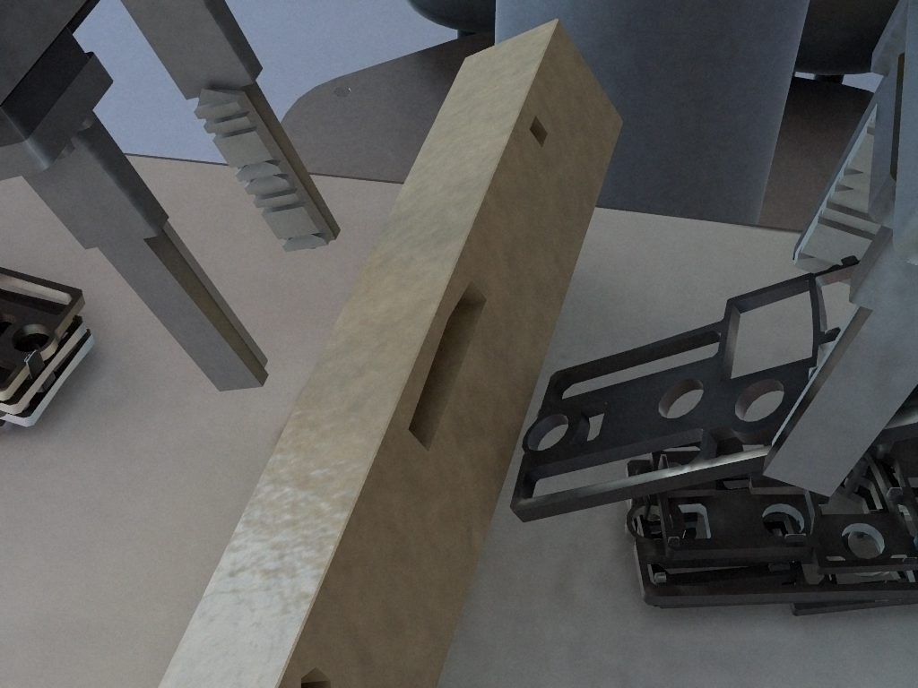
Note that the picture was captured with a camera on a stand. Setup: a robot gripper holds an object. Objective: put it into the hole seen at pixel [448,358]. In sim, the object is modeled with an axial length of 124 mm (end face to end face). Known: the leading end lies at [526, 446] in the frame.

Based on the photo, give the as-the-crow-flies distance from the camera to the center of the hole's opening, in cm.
26.0 cm
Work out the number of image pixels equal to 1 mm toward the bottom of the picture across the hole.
5.0
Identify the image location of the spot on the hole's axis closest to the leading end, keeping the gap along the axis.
[458, 356]
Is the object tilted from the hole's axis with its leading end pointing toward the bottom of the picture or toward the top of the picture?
Down
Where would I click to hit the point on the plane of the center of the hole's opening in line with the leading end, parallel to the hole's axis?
[516, 448]
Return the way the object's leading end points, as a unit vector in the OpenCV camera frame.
[-0.78, 0.26, 0.57]
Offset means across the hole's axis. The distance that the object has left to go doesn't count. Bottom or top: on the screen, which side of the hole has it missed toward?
bottom
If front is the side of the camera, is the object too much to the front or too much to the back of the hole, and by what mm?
Too much to the back, 16 mm.
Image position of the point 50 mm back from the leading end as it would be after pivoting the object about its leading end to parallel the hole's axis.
[749, 400]
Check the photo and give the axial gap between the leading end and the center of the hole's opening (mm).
3 mm
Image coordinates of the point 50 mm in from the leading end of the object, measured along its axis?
[745, 389]
